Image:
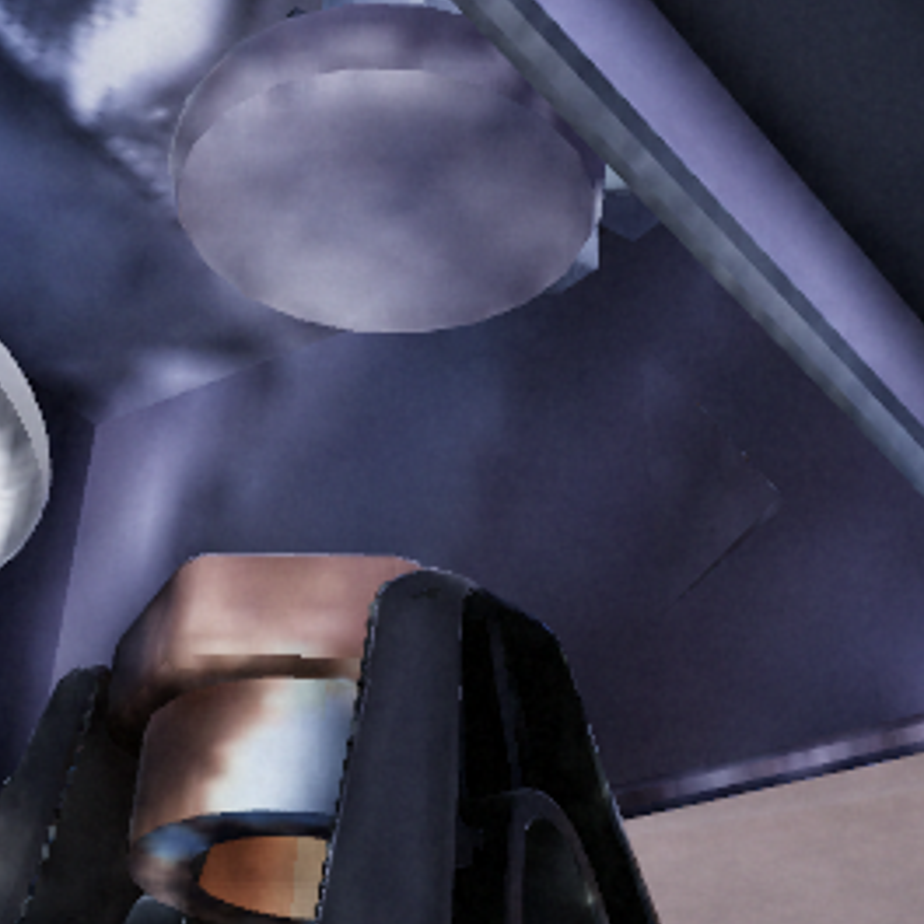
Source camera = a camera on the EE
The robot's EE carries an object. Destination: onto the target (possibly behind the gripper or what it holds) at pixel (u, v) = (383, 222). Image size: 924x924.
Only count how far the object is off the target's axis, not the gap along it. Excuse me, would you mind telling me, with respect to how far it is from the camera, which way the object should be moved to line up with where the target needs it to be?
Nearer the camera

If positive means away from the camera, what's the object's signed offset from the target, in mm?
+13.1 mm

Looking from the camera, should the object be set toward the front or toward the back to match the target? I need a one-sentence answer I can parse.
It should be set toward the front.

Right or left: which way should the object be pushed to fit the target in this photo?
It should be pushed to the right.

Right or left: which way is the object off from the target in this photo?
It's off to the left.

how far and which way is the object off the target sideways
2.5 mm left
